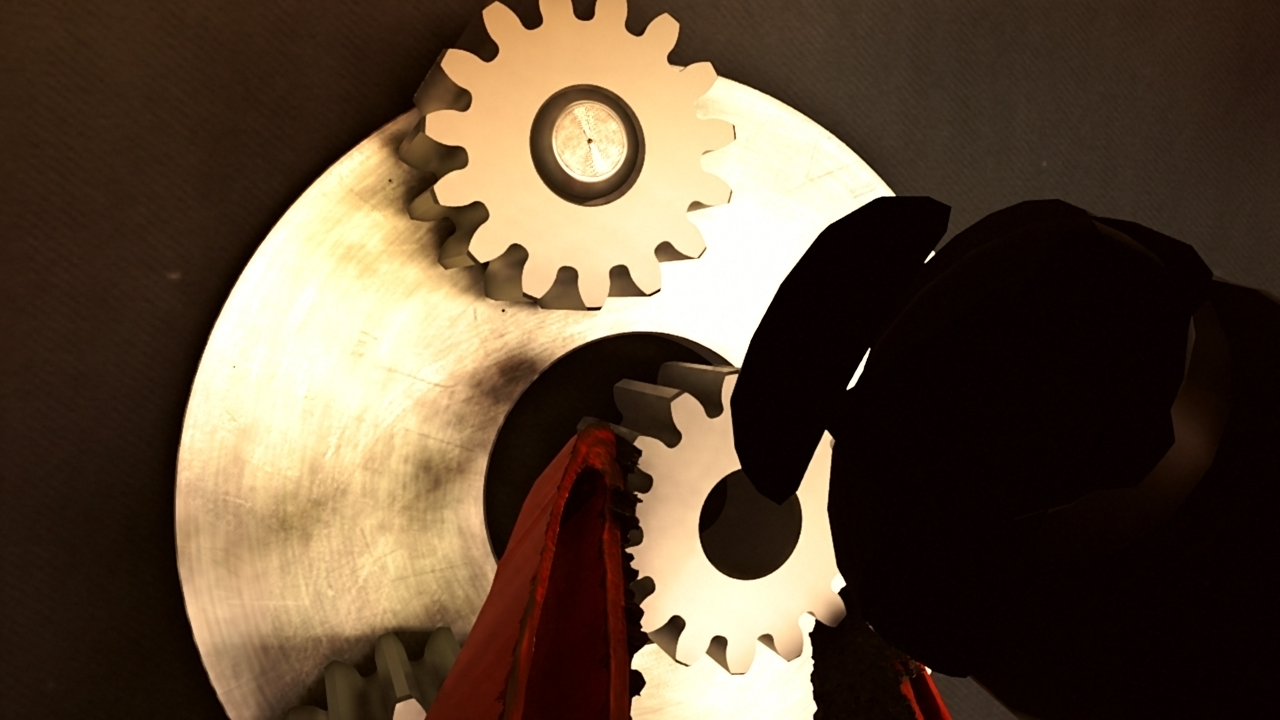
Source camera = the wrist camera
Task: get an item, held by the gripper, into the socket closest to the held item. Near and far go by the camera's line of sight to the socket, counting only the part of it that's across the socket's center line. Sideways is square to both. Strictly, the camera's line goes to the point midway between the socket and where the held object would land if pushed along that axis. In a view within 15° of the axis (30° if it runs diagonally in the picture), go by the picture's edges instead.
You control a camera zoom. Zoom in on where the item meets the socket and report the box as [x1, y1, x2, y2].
[310, 20, 1010, 720]
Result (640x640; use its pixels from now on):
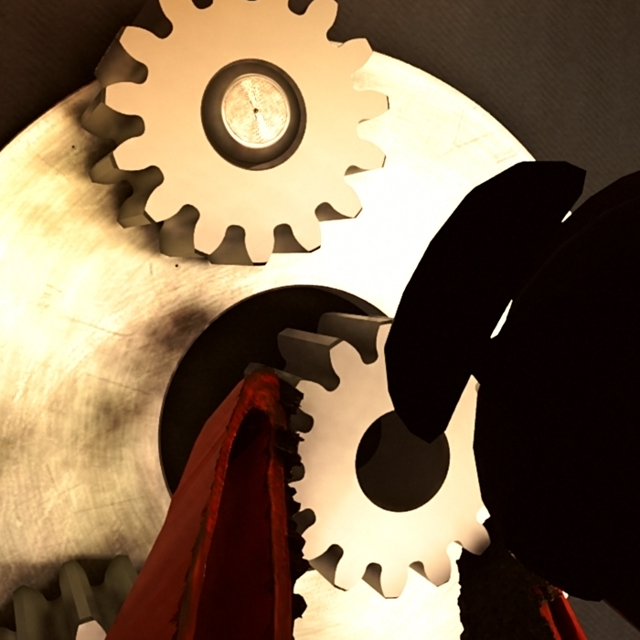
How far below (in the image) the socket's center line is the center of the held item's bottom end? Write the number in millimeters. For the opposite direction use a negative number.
-2.8
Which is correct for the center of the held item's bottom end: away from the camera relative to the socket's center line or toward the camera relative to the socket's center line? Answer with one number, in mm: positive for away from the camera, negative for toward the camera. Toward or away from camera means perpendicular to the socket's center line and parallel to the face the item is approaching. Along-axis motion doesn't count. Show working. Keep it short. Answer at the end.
Leading end at (341, 431), socket at (303, 429)
Gap along the axis ≈ 2.0 mm
Pushed straight in, it lands at (337, 429)
Its miss has a component of 30.3 px away from the camera
Scale that way ≈ 5.14 px/mm
Offset = 30.3 / 5.14 = 5.9 mm
Final answer: 5.9
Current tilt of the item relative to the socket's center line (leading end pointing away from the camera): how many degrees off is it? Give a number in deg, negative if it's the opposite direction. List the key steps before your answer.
If it were straight, the item would be seen about 25° from end-on
It's seen about 24° from end-on
Its tail end leans 25 - 24 = 1° toward the camera, so its leading end points away from the camera
Final answer: 1
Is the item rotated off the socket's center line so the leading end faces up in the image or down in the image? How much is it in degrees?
0°
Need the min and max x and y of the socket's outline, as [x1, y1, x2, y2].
[163, 286, 429, 571]
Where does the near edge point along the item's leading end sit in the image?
(238, 378)
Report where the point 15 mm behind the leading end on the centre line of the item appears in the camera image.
(375, 447)
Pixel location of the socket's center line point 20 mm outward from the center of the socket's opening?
(347, 453)
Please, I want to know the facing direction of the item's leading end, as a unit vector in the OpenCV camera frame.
[-0.33, -0.05, 0.94]
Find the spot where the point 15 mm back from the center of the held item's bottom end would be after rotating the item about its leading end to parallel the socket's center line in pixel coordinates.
(377, 448)
